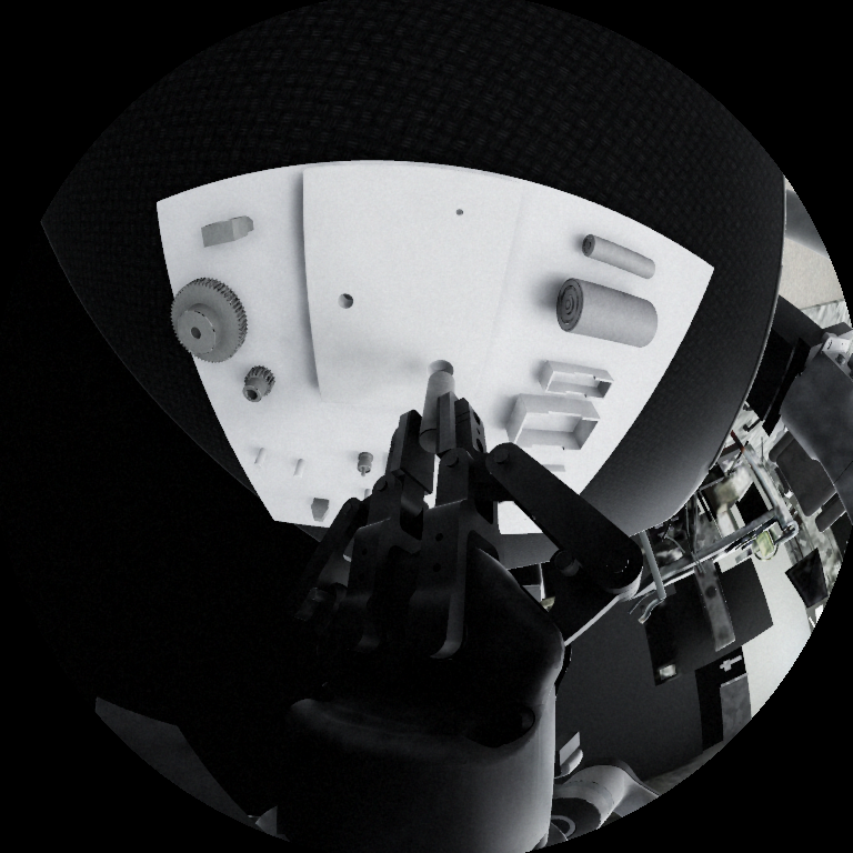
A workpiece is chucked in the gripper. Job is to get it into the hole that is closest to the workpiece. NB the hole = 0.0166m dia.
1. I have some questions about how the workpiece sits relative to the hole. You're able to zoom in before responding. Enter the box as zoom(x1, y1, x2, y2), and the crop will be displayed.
zoom(330, 310, 490, 470)
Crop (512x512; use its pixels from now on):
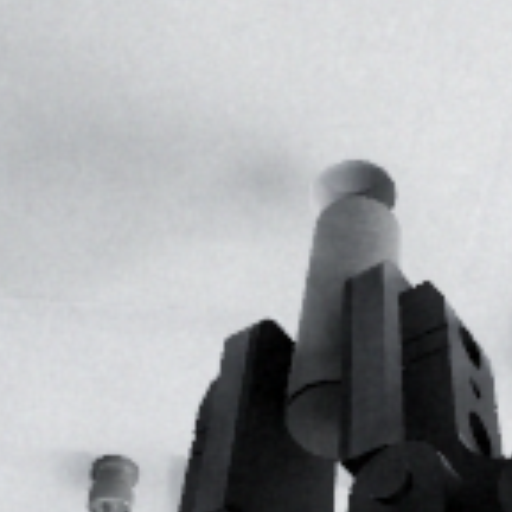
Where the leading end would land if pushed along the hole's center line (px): (353, 181)

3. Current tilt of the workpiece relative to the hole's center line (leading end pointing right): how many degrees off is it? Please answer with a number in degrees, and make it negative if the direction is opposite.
6
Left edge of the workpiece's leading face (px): (314, 233)
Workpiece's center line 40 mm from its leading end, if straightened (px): (371, 393)
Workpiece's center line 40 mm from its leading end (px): (342, 380)
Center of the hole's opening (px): (353, 196)
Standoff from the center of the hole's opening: 16.6 mm
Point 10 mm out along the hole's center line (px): (355, 226)
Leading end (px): (357, 232)
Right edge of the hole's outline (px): (396, 193)

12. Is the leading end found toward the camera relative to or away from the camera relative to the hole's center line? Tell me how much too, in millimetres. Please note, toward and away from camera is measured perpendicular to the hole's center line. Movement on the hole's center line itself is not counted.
Toward, 3.6 mm

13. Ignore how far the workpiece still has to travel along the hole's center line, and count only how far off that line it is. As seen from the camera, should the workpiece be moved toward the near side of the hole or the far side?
far
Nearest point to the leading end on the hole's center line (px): (357, 248)
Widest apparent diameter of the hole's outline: 86 px
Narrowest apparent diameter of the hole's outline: 70 px

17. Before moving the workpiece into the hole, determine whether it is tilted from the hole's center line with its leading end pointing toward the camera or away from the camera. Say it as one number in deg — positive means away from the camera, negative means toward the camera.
4

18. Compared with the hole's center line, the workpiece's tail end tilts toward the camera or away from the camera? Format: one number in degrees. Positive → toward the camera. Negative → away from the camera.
4
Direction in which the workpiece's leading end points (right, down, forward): [0.10, -0.66, 0.75]
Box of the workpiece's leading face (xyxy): [314, 194, 401, 267]
